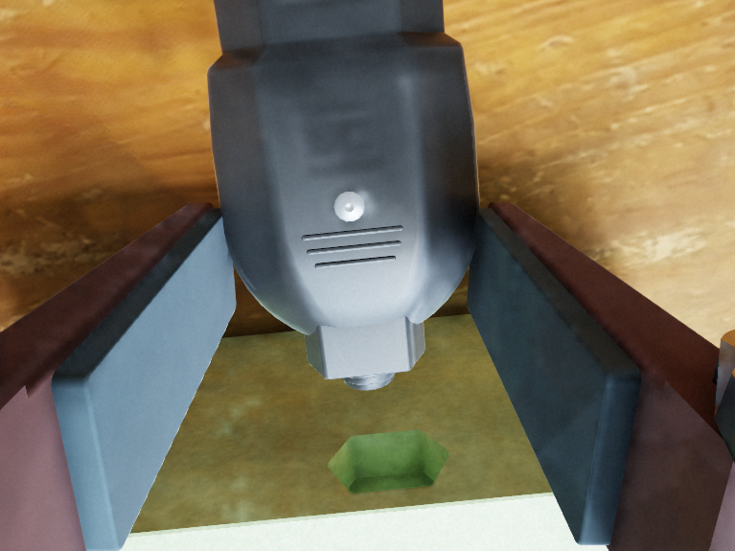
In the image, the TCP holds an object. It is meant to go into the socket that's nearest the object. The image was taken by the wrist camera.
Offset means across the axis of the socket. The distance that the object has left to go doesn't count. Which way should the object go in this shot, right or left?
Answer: It should go right.
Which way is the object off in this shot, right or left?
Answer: It's off to the left.
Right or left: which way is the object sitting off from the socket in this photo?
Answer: left
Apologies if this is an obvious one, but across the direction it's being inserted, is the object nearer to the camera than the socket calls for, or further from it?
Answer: nearer
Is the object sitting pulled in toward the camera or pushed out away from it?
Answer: Pulled in toward the camera, 6.7 mm.
